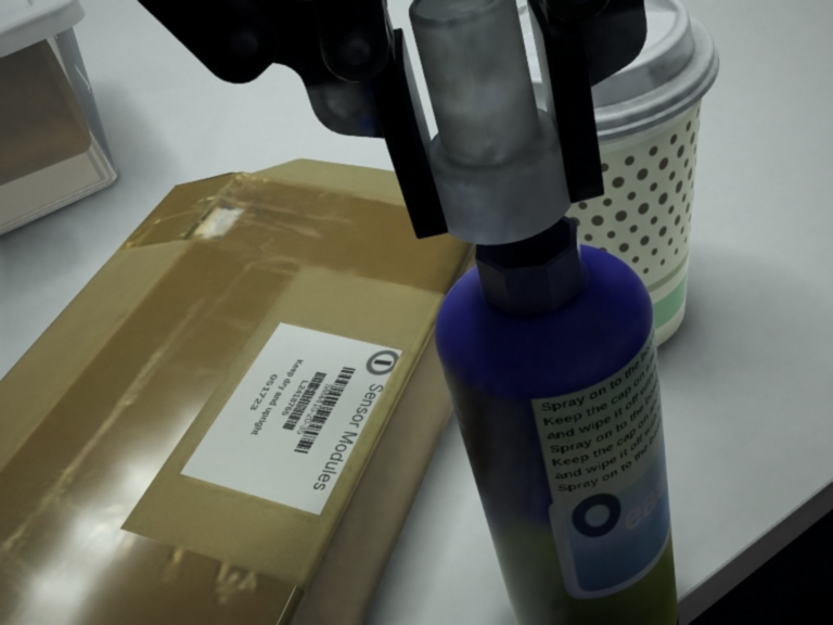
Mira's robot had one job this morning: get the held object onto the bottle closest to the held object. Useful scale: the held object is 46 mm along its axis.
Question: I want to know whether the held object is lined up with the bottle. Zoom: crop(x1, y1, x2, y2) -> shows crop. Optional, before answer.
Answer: crop(280, 0, 670, 390)
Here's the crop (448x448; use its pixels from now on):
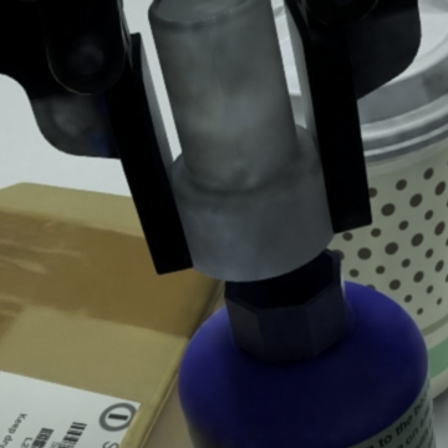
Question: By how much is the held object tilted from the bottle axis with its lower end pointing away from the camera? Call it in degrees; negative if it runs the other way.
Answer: 1.1
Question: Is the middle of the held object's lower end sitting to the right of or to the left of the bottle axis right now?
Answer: left
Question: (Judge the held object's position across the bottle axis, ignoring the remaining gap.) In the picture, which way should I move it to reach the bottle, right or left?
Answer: right
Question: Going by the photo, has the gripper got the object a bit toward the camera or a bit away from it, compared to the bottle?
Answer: A bit toward the camera, 1.0 mm.
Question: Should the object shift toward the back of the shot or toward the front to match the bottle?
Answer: Toward the back
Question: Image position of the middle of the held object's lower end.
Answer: [259, 232]
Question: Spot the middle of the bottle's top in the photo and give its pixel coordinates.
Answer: [282, 275]
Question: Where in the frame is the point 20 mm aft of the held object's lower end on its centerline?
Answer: [237, 138]
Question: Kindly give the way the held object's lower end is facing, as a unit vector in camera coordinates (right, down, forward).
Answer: [0.24, 0.73, 0.64]
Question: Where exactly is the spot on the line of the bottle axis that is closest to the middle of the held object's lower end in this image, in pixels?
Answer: [272, 226]
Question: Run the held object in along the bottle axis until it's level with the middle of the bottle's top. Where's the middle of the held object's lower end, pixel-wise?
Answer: [269, 281]
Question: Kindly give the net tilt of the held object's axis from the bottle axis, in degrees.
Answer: 1.4
